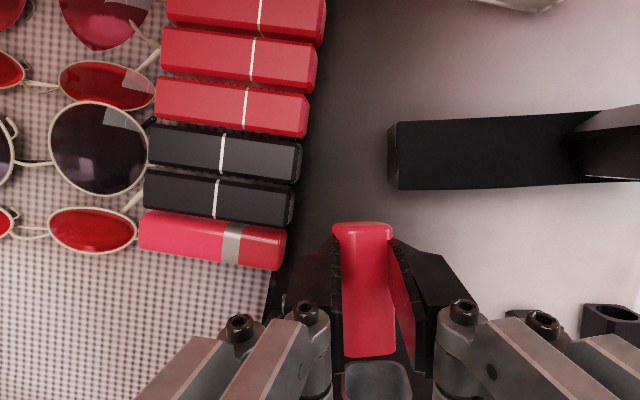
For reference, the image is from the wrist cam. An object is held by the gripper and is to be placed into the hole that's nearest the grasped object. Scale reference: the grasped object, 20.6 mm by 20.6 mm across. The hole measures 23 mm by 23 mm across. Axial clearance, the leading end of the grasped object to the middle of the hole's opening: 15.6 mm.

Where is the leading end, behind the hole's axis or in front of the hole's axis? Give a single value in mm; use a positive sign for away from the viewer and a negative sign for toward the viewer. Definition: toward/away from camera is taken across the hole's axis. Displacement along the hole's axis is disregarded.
0.1
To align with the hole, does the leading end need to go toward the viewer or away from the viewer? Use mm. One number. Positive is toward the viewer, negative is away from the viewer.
0.1
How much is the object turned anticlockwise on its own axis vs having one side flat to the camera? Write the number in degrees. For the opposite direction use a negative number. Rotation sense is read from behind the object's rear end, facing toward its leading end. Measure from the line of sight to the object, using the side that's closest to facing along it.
14
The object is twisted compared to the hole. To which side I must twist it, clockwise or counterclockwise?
Clockwise
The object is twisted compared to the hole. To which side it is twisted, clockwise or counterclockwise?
Counterclockwise
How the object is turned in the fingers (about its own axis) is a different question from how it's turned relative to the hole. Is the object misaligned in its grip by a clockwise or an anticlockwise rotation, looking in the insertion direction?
Anticlockwise
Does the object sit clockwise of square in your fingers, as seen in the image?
No
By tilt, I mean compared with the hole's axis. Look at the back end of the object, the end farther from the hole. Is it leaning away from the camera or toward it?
Away
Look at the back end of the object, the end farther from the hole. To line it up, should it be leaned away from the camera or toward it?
Toward it
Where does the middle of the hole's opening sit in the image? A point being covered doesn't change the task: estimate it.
(374, 381)
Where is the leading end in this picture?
(364, 343)
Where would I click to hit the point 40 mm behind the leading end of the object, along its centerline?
(361, 239)
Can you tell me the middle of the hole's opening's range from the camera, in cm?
14.7 cm
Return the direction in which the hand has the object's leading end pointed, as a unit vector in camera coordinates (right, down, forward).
[0.03, 1.00, 0.02]
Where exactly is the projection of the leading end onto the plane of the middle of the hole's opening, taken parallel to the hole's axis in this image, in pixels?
(366, 380)
